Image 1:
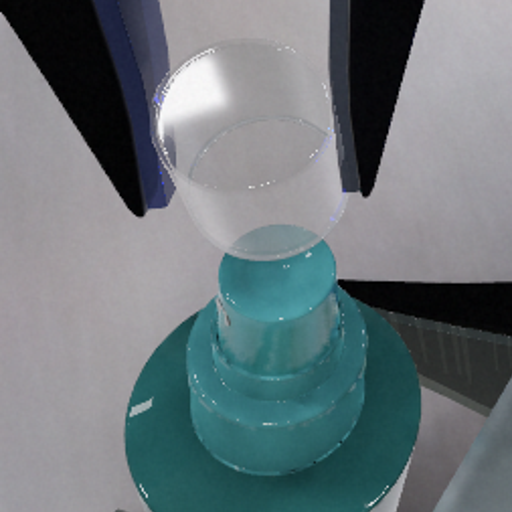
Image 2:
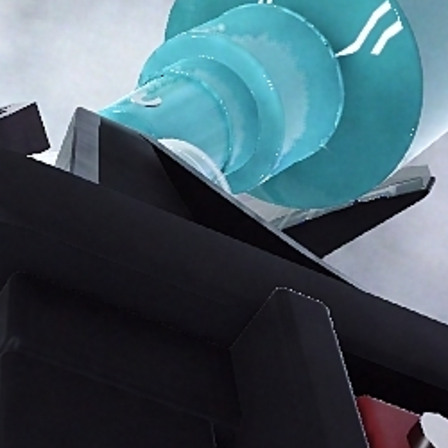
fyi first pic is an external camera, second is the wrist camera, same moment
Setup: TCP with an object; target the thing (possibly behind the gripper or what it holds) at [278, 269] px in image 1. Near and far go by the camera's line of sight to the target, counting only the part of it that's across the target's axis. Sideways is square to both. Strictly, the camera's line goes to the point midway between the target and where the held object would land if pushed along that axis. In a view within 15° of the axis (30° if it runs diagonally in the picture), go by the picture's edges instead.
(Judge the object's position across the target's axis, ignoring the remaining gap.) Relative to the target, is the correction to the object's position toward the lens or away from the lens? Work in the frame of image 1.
Toward the lens
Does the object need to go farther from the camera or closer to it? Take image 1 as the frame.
Closer to the camera, by 11 mm.
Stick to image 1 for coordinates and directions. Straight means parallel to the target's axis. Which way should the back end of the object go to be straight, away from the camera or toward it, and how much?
Away from the camera, 14 degrees.
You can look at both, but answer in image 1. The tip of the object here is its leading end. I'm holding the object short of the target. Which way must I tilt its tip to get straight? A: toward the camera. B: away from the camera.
A
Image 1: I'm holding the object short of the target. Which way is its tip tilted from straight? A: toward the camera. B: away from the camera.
B
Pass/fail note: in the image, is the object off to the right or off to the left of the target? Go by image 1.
Off to the left
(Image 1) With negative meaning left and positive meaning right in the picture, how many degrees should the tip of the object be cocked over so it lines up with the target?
-6°
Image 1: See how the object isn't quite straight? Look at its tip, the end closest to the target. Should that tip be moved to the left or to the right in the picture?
Left
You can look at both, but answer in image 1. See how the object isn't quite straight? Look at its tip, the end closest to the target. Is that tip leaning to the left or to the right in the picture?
Right
